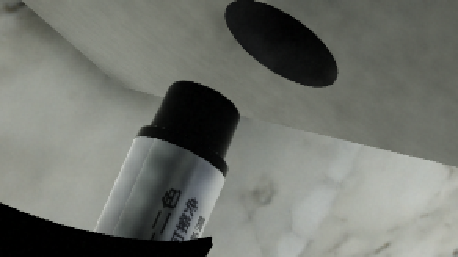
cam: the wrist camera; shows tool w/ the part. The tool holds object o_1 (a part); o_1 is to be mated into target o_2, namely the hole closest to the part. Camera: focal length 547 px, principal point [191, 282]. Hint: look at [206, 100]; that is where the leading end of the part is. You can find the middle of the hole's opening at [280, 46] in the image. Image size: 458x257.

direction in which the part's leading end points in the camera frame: [0.39, -0.92, 0.06]
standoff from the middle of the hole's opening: 6.3 mm
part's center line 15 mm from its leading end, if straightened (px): [136, 213]

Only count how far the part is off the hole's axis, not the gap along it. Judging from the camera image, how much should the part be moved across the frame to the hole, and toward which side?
3.7 mm toward the right

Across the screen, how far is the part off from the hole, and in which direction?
3.7 mm to the left
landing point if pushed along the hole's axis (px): [235, 53]

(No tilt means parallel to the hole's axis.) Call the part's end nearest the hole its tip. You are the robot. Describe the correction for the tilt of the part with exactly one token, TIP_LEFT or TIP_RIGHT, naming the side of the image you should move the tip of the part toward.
TIP_RIGHT
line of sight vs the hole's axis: 67 degrees
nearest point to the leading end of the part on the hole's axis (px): [246, 101]
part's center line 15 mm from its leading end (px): [153, 220]

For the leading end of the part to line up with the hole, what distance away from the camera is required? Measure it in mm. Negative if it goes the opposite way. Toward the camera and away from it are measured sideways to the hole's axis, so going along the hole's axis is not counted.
-8.1

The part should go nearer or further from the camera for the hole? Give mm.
Nearer, 8.1 mm.

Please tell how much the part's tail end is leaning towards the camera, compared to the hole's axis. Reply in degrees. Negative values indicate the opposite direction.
5

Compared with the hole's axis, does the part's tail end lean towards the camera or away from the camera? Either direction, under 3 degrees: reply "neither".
towards
